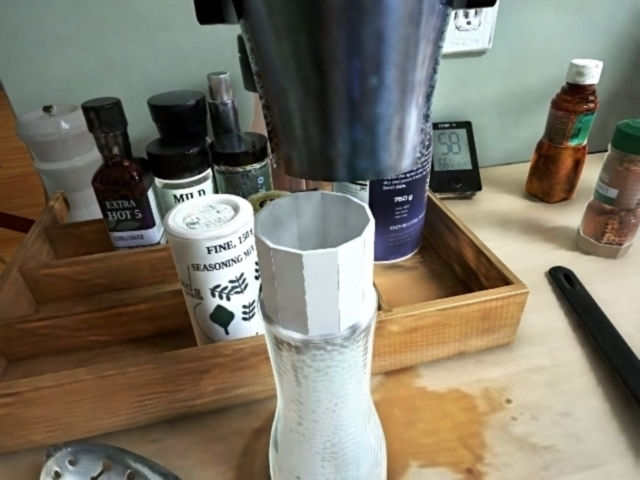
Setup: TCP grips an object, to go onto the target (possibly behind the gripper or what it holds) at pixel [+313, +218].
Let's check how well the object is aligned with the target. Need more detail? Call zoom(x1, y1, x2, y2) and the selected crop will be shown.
zoom(130, 0, 490, 360)
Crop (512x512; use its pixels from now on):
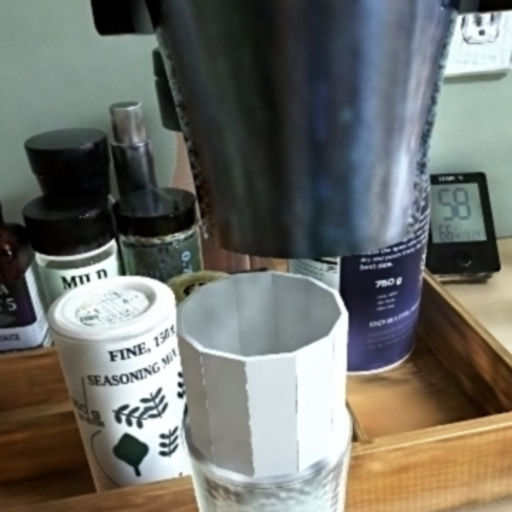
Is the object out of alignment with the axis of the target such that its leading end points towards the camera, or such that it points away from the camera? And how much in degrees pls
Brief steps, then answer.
If it were straight, the object would be seen about 67° from end-on
It's seen about 74° from end-on
Its top leans 74 - 67 = 7° away from the camera, so its leading end points towards the camera
So: Towards, 7 degrees
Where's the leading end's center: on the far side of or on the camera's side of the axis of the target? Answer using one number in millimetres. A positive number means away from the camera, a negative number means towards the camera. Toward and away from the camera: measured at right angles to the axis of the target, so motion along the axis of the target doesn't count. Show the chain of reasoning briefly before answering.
Leading end at [309, 223], target at [260, 310]
Gap along the axis ≈ 21.4 mm
Pushed straight on, it lands at [310, 306]
Its miss has a component of 2.3 px away from the camera
Scale that way ≈ 2.11 px/mm
Offset = 2.3 / 2.11 = 1.1 mm
So: +1.1
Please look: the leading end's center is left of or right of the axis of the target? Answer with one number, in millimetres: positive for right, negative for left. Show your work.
Leading end at [309, 223], target at [260, 310]
Gap along the axis ≈ 21.4 mm
Pushed straight on, it lands at [310, 306]
Its miss has a component of 50.1 px right
Scale that way ≈ 4.14 px/mm
Offset = 50.1 / 4.14 = 12.1 mm
So: +12.1
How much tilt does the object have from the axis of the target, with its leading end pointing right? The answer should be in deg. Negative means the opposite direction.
+1
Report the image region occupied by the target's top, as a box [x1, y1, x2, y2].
[175, 271, 345, 360]
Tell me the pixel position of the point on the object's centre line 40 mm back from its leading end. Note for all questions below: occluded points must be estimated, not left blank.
[304, 20]
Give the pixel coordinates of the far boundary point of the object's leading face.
[305, 197]
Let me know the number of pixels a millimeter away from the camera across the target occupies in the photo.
2.1
